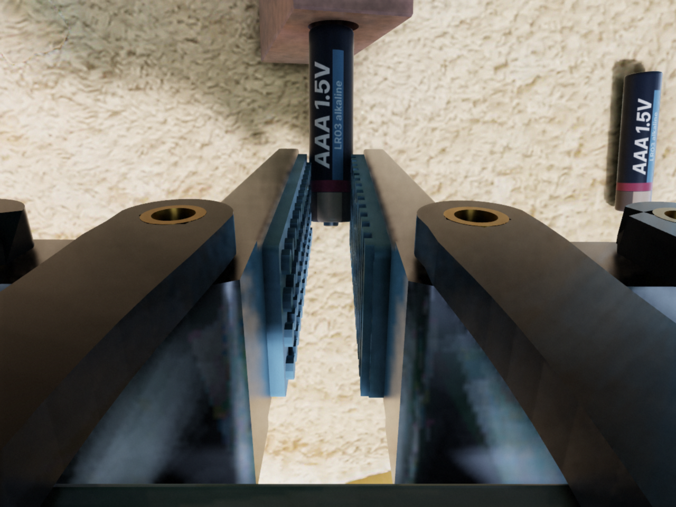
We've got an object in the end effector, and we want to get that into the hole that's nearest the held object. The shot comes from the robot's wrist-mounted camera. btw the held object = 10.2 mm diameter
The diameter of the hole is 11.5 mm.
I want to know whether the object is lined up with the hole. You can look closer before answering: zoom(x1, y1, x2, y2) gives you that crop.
zoom(200, 0, 430, 230)
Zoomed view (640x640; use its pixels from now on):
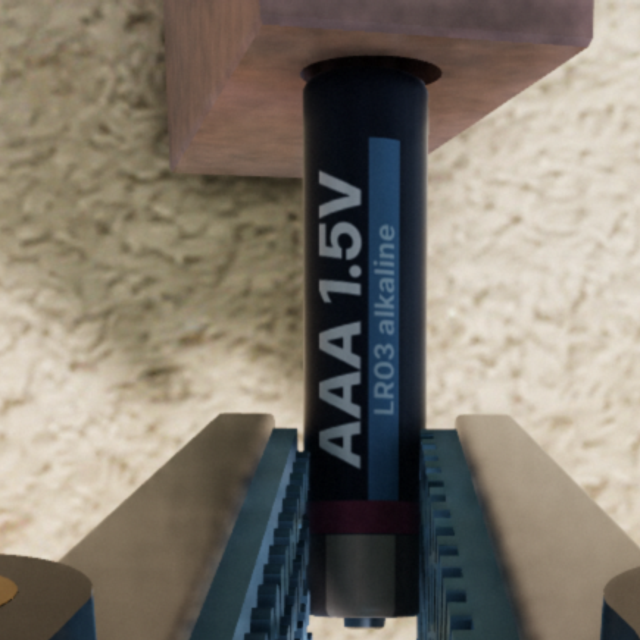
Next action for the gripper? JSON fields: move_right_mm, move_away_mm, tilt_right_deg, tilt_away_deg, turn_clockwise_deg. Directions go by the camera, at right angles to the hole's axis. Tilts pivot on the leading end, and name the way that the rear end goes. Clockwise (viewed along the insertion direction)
{"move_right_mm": 0.5, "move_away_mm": 0.2, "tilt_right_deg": 1, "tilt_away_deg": 6, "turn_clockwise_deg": 0}
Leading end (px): [365, 84]
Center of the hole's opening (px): [371, 74]
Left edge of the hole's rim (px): [299, 75]
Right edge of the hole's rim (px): [442, 74]
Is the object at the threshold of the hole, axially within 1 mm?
Yes
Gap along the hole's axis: 0.8 mm
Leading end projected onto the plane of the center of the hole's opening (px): [365, 74]
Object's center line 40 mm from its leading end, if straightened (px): [371, 573]
